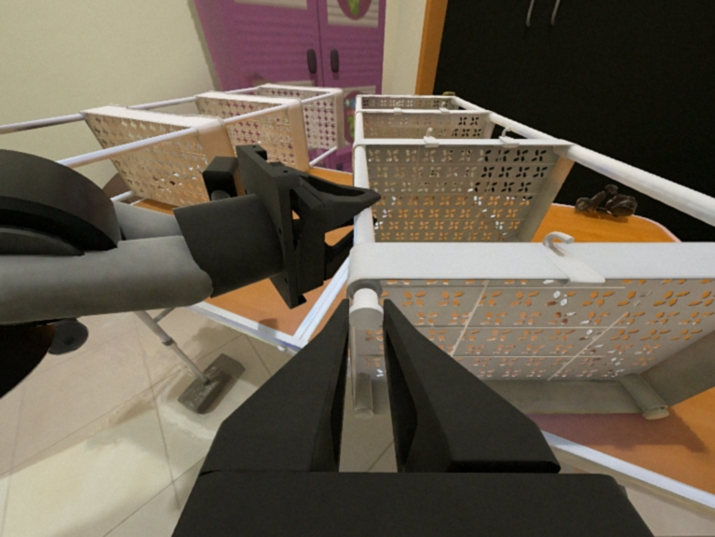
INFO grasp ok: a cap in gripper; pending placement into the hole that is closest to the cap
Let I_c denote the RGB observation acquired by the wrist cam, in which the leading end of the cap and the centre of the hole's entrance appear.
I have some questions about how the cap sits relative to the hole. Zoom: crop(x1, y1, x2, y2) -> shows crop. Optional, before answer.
crop(300, 250, 400, 350)
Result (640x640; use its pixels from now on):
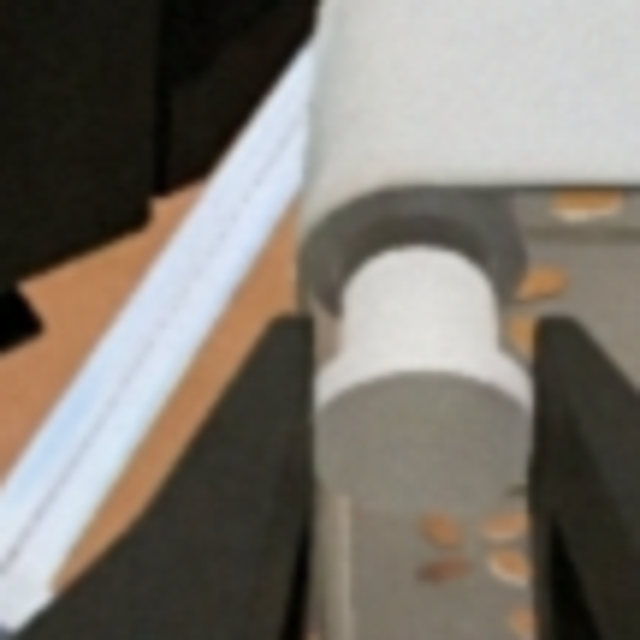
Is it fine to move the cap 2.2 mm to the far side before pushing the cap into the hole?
No. That move goes the wrong way. Shift the cap 2.2 mm to the near side. Then slide it straight in.
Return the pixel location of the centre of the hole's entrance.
[416, 272]
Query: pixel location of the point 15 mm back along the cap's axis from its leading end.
[422, 439]
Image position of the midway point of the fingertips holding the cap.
[422, 374]
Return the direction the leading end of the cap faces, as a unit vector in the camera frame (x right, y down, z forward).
[0.00, -0.65, 0.76]
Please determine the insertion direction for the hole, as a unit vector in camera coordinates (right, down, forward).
[0.00, -0.66, 0.75]
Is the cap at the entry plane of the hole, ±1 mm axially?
Yes
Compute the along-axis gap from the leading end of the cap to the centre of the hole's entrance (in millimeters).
0.7 mm
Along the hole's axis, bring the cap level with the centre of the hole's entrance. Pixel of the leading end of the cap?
[417, 289]
